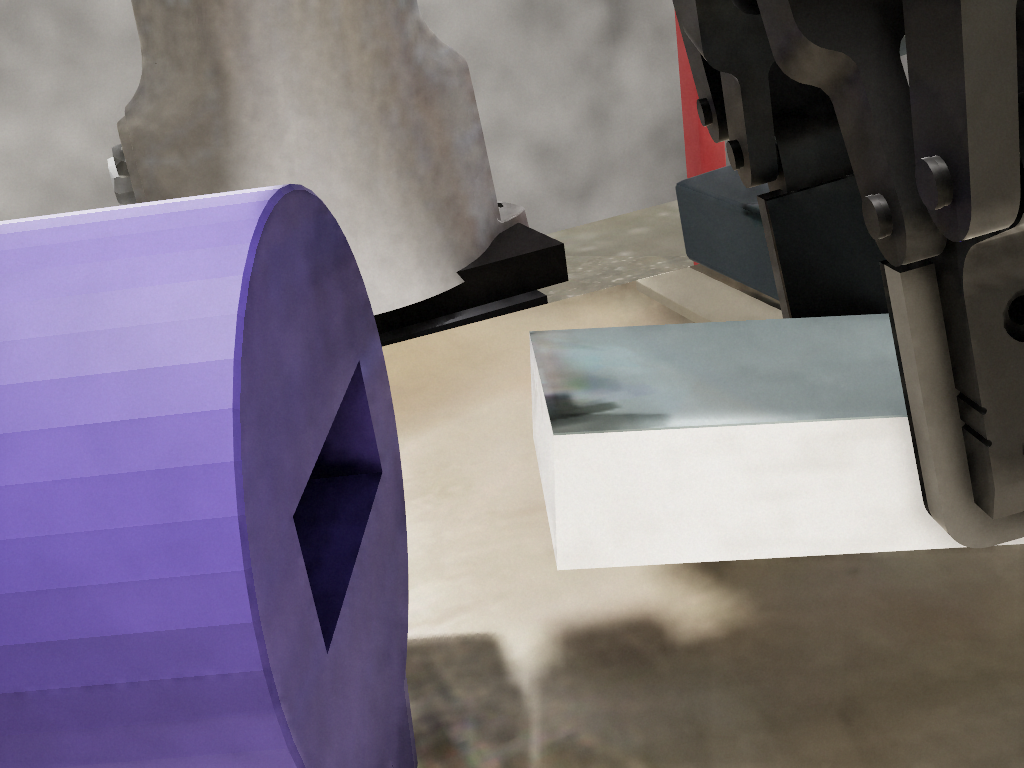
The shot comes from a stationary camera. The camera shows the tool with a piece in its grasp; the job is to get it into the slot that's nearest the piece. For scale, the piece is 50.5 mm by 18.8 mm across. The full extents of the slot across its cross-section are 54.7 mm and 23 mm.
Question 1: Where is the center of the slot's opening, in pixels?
(345, 490)
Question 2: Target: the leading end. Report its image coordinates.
(541, 435)
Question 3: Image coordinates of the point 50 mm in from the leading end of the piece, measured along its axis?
(874, 417)
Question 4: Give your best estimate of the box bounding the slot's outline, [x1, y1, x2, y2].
[292, 360, 382, 654]
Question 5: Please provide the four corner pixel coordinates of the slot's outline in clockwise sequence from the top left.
(359, 360), (382, 472), (327, 654), (292, 516)
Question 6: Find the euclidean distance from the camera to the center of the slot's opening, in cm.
18.2 cm
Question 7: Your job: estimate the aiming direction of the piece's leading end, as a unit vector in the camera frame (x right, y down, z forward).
[-1.00, 0.05, -0.03]
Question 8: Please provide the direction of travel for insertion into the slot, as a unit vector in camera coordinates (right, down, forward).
[-0.99, 0.11, 0.09]
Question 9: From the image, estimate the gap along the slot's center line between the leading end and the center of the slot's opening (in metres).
0.0334 m
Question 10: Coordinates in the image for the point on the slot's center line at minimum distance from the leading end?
(550, 469)
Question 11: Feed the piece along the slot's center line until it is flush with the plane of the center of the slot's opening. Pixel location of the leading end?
(322, 458)
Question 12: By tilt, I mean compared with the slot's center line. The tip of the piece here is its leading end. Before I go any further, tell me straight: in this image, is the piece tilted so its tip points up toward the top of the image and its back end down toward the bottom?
Yes
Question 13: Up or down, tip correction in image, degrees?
Down 3°
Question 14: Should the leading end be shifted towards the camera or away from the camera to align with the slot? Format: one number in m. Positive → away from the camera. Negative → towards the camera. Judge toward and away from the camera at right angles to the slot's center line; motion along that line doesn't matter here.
0.0120
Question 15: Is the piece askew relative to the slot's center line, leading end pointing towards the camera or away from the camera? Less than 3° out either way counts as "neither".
Towards
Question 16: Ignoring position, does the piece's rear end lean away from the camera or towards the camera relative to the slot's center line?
Away
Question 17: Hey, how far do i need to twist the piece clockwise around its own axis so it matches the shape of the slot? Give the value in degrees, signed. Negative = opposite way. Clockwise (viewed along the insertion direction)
-6
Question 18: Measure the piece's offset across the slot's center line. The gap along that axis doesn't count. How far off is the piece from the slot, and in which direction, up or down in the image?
5.4 mm up
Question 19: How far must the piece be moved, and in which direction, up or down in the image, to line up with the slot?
5.4 mm down
